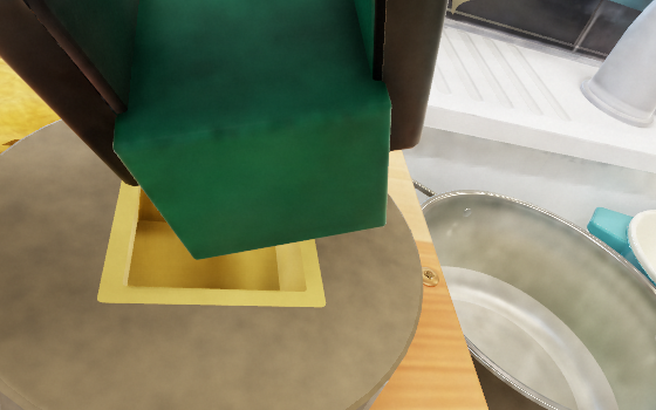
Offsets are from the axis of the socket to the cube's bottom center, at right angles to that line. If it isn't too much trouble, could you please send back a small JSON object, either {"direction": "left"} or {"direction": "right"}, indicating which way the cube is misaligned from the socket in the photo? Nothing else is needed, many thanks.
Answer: {"direction": "right"}
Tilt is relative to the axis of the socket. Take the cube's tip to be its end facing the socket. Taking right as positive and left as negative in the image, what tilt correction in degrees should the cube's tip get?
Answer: -18°
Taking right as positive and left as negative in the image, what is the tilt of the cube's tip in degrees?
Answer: 18°
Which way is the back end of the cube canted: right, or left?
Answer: It's canted left.
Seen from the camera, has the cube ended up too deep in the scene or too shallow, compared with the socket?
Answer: Too shallow
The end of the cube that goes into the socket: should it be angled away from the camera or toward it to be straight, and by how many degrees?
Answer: Toward the camera, 21°
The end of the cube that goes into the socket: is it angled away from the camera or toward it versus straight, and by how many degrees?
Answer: Away from the camera, 21°
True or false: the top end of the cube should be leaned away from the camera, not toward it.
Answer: True
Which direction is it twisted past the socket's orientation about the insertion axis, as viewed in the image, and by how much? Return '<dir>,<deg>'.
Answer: counterclockwise,2
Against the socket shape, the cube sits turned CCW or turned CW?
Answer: CCW
